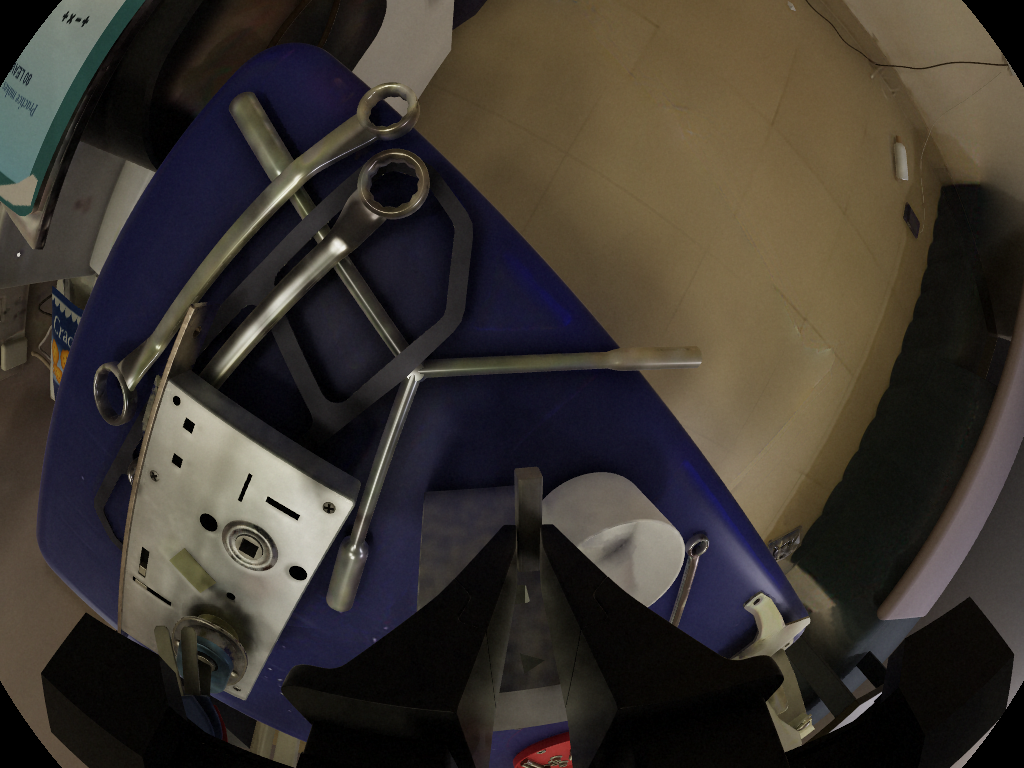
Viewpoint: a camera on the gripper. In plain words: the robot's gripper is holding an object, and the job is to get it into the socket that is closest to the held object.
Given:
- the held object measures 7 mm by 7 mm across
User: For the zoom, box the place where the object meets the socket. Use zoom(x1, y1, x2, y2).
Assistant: zoom(450, 470, 600, 620)
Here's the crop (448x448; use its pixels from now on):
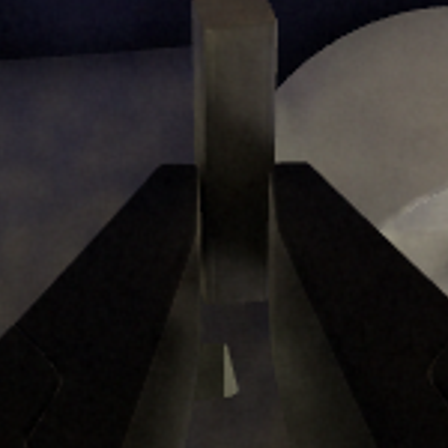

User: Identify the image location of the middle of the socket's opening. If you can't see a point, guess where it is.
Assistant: (194, 372)

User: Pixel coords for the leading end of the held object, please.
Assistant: (233, 284)

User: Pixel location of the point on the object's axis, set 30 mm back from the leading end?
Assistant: (234, 34)

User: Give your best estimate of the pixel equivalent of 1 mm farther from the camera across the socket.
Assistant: 6.4

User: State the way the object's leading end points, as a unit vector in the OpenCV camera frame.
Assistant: [0.02, 0.97, 0.23]

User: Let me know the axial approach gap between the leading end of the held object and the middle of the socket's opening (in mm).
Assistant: 13.8 mm

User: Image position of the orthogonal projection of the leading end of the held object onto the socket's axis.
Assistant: (192, 285)

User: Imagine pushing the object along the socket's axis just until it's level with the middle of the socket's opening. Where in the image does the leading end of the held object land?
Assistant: (232, 371)

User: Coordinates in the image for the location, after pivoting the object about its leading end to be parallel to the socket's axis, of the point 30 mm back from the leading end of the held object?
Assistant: (235, 46)

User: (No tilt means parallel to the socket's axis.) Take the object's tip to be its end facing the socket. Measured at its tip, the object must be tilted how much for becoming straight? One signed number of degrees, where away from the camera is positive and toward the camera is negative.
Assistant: +4°

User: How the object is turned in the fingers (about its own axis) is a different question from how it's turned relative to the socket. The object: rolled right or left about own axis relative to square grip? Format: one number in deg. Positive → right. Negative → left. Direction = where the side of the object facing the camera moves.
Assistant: 9

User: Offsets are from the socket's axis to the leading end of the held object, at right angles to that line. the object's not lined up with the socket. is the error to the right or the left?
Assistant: to the right

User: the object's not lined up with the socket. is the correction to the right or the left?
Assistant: to the left
